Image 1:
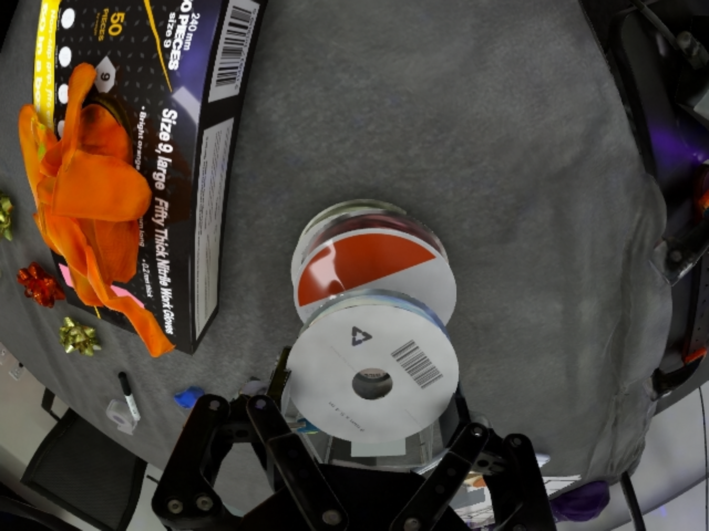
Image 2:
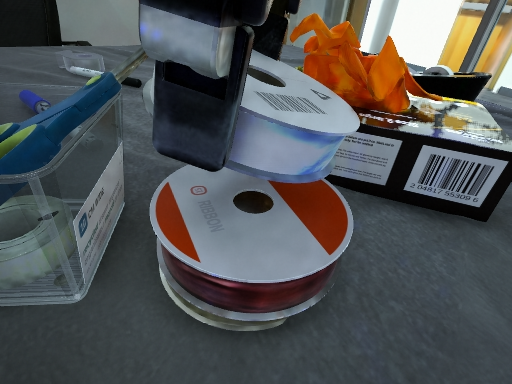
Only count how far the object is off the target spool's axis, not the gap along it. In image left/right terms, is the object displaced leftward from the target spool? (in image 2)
Yes

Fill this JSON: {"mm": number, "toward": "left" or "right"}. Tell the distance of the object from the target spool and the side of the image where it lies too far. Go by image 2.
{"mm": 6.3, "toward": "left"}

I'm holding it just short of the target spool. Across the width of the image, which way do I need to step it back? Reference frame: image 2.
To the right.

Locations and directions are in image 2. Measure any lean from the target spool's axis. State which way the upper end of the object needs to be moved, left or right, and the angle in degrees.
Left, 16 degrees

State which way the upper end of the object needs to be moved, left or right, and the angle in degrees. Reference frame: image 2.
Left, 16 degrees
